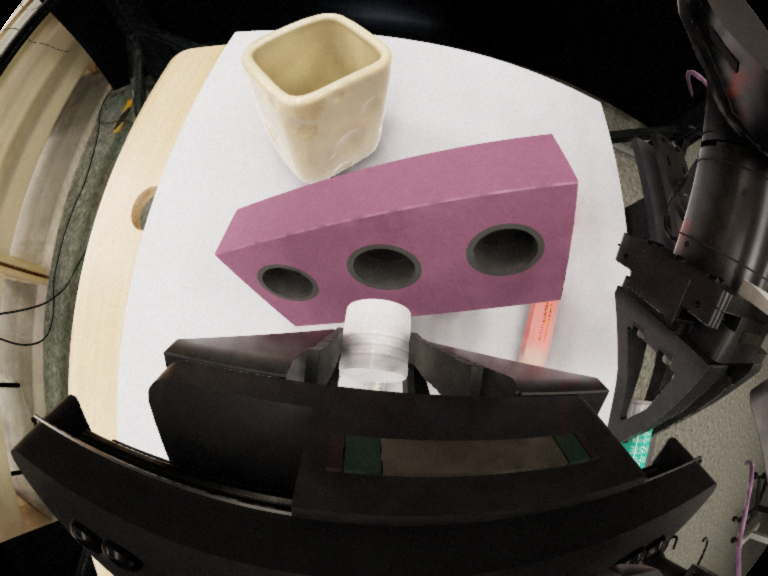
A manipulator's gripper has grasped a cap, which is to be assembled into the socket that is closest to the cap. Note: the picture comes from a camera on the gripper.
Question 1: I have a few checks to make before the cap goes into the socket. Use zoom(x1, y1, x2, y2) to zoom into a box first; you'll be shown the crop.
zoom(280, 220, 480, 420)
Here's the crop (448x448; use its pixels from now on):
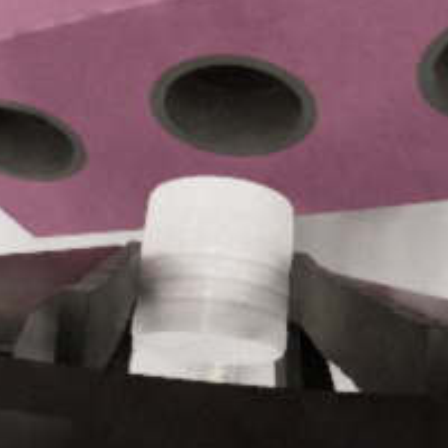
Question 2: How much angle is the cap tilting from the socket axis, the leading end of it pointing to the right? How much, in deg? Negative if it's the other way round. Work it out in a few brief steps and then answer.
Leading end at [221, 207]
20 mm back along its center line: [210, 319]
If it were straight, that would be at [208, 315]
The difference has a component of 1.8 px to the right
At about 6.17 px/mm, that's 1.8 / 6.17 = 0.3 mm
Its back end leans asin(0.3 / 20) = 1° that way, so its leading end points to the left
So: -1
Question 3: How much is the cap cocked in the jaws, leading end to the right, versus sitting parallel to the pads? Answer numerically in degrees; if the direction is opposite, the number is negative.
1
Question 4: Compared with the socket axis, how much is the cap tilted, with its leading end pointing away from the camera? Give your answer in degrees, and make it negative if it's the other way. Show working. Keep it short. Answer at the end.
Leading end at [221, 207]
20 mm back along its center line: [210, 319]
If it were straight, that would be at [208, 315]
The difference has a component of 4.2 px further from the camera
At about 2.07 px/mm, that's 4.2 / 2.07 = 2.0 mm
Its back end leans asin(2.0 / 20) = 6° that way, so its leading end points nearer to the camera
So: -6
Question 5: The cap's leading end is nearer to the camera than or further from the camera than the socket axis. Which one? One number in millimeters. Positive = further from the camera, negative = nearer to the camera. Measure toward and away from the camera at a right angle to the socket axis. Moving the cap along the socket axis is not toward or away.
0.8
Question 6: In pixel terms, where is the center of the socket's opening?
[233, 110]
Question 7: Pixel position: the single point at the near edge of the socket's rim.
[238, 65]
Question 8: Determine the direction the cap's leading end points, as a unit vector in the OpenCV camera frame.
[0.08, -0.88, 0.46]
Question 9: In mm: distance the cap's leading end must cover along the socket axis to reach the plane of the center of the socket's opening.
20.5 mm
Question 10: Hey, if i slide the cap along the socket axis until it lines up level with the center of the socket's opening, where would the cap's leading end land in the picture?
[232, 112]
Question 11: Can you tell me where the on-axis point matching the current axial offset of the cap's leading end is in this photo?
[222, 205]
